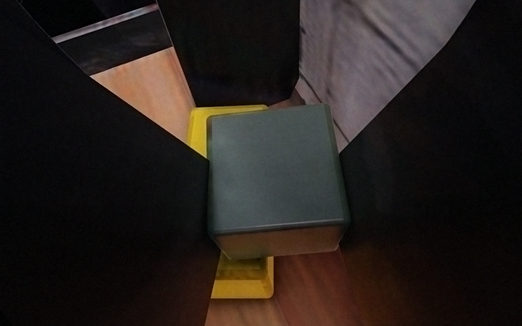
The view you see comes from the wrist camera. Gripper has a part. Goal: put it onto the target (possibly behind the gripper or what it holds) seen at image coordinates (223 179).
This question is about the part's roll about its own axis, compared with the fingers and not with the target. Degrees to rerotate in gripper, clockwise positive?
+2.4°
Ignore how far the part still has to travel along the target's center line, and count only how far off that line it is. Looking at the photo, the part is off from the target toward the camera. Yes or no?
Yes
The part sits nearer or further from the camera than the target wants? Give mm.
Nearer, 14.1 mm.
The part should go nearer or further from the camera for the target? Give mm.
Further, 14.1 mm.
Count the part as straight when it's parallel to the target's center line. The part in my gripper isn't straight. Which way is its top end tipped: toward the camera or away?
Toward the camera.
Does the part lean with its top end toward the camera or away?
toward
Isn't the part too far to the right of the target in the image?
Yes
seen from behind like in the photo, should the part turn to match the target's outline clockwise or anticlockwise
clockwise
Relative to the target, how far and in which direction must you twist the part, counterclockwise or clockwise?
Twist it 4.5° clockwise.
